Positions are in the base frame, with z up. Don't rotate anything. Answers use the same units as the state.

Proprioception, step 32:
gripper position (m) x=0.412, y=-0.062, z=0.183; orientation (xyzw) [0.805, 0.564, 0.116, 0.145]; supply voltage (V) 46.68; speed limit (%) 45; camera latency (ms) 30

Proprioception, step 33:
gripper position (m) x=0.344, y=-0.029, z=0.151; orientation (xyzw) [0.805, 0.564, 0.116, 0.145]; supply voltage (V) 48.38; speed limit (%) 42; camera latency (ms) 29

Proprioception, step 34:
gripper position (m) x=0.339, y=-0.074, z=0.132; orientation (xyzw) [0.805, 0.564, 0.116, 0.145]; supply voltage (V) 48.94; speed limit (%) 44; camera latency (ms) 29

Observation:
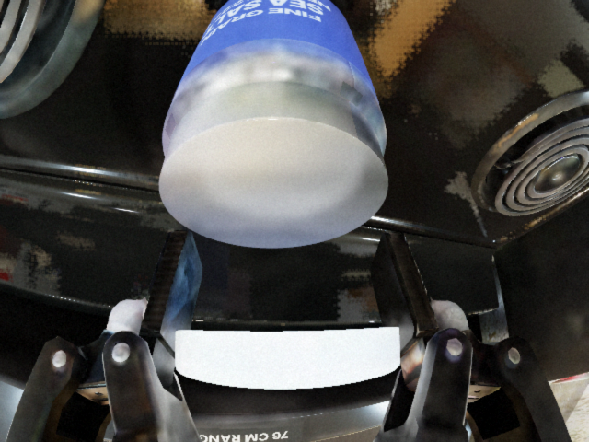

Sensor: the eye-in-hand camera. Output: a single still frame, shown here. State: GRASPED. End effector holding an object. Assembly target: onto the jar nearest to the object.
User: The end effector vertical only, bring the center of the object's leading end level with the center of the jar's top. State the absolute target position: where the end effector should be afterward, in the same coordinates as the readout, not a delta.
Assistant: x=0.339, y=-0.074, z=0.102
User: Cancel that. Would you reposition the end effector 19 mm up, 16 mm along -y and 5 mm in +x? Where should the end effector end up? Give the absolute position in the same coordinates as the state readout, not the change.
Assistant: x=0.344, y=-0.090, z=0.151
